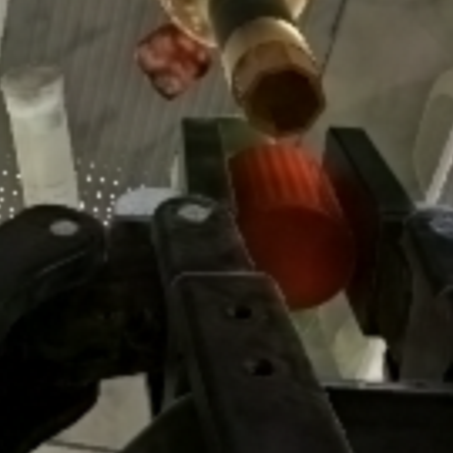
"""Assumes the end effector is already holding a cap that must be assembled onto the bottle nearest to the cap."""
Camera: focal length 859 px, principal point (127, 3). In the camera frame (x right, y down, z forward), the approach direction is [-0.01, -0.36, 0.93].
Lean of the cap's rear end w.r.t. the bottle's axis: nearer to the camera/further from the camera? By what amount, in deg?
Further, 1 deg
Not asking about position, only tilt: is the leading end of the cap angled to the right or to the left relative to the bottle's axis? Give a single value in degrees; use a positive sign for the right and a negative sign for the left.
+1
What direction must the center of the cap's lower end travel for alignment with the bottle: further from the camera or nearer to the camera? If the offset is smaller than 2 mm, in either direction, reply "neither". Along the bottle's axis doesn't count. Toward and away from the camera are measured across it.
neither
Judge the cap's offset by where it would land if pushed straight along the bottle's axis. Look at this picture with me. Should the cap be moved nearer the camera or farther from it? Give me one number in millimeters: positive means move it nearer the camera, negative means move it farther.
+1.3 mm
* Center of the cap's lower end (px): (270, 195)
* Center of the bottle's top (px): (283, 101)
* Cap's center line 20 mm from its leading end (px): (288, 264)
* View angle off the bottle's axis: 30 deg
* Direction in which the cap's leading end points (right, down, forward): [0.00, -0.37, 0.93]
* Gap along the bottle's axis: 29.7 mm
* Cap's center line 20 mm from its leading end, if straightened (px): (290, 263)
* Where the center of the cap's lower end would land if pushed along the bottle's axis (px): (247, 118)
